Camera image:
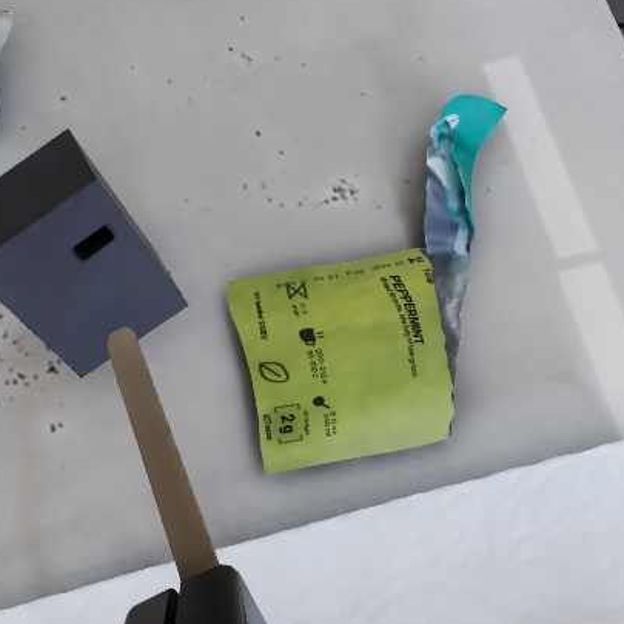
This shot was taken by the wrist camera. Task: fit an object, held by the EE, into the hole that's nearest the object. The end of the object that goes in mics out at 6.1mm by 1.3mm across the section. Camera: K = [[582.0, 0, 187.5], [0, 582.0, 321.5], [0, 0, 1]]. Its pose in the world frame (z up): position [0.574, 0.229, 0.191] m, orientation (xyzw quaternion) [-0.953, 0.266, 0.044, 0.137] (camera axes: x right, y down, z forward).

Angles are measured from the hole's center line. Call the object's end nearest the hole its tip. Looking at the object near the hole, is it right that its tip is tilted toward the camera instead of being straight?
Yes
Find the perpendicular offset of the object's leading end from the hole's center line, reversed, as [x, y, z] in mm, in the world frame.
[2.7, -0.4, -0.7]
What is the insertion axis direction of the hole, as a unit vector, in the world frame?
[0.00, 0.85, -0.53]
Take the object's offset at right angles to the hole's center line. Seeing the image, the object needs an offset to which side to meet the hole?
The right
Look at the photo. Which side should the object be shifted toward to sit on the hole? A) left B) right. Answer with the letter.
B
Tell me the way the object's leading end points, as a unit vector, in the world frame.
[0.09, 0.92, -0.38]
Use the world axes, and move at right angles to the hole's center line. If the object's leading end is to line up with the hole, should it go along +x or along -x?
+x
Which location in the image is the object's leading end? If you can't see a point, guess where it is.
(117, 331)
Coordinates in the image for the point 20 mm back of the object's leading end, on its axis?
(147, 420)
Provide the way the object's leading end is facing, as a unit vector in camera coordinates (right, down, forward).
[-0.32, -0.71, 0.62]
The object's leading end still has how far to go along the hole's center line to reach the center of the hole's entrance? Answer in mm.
32.7 mm
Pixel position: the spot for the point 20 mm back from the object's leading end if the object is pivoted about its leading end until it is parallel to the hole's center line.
(149, 405)
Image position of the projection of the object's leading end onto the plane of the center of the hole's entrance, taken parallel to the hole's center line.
(82, 247)
